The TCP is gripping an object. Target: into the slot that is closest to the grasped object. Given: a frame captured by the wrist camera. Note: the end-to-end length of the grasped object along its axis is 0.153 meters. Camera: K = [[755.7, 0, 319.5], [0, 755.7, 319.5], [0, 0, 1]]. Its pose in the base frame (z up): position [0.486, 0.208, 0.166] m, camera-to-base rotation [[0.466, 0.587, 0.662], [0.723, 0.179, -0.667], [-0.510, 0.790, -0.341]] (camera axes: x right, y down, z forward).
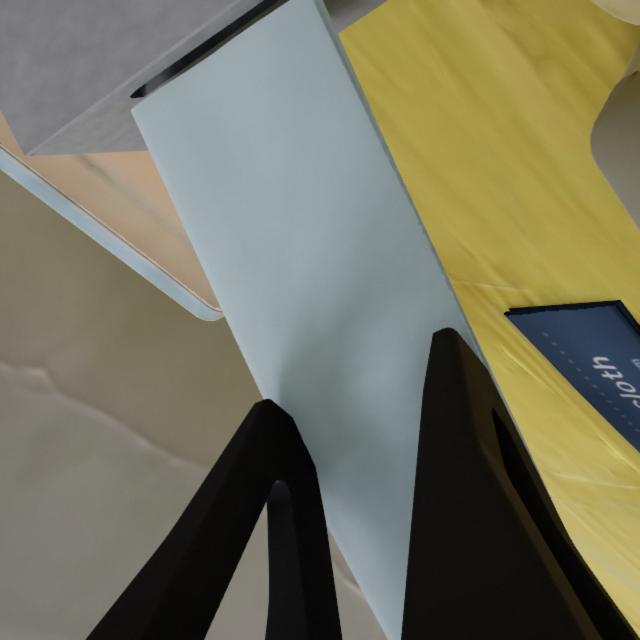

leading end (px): (216, 51)
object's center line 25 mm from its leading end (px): (275, 176)
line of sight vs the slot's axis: 71°
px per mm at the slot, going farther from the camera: 1.9
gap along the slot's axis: 3.2 mm
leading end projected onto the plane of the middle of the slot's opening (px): (208, 35)
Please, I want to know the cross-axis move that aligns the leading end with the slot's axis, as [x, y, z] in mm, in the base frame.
[2.4, -1.3, -2.7]
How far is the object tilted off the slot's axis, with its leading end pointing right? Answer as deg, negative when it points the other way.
2
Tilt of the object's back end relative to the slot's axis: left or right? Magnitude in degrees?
2° left
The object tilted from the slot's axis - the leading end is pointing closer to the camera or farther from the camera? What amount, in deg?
1° farther
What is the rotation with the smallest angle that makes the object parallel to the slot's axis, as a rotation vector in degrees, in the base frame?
[-1, 1, 0]
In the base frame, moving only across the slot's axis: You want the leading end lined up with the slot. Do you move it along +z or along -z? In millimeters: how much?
2.7 mm -z
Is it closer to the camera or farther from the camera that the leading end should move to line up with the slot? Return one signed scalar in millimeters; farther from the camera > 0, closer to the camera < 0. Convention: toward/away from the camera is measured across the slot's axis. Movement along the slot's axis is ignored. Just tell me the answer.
3.4
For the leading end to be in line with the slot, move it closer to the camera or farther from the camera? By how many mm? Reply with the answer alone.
3.4 mm farther
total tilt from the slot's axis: 2°
